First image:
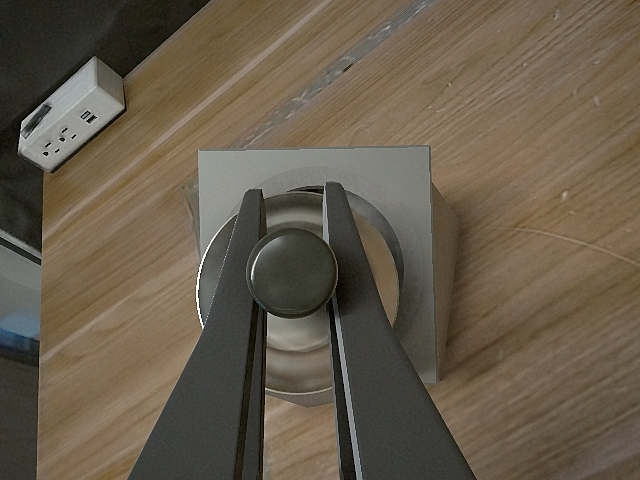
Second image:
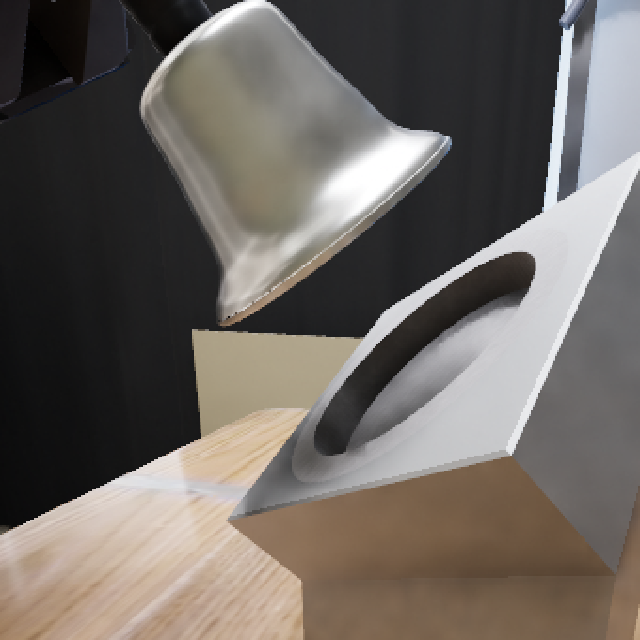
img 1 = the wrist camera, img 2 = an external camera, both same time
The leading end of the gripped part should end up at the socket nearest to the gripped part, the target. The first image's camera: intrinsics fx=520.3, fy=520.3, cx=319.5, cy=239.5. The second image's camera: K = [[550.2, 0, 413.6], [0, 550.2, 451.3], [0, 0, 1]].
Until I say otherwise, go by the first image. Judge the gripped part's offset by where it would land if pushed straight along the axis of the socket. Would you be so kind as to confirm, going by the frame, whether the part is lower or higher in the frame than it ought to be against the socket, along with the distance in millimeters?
Lower, 6 mm

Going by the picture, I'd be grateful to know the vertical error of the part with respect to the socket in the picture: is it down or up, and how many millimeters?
Down, 6 mm
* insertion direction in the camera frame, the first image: [-0.06, 0.02, 1.00]

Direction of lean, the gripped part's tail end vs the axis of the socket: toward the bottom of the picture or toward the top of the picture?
up

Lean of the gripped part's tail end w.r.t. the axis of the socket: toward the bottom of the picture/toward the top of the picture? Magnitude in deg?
up, 6°
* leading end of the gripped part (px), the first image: (298, 290)
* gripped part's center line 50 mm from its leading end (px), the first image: (296, 287)
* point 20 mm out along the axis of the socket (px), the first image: (321, 273)
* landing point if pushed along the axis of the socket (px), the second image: (417, 334)
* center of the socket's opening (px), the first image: (318, 271)
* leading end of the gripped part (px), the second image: (332, 235)
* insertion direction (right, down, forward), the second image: [0.64, 0.66, 0.39]
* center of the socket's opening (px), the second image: (415, 349)
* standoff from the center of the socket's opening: 3.6 cm
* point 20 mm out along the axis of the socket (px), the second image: (367, 294)
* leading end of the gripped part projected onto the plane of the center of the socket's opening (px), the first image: (297, 284)
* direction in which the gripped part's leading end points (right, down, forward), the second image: [0.56, 0.69, 0.45]
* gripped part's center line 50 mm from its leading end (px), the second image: (197, 49)

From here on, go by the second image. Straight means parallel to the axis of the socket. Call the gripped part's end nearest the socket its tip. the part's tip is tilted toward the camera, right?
no
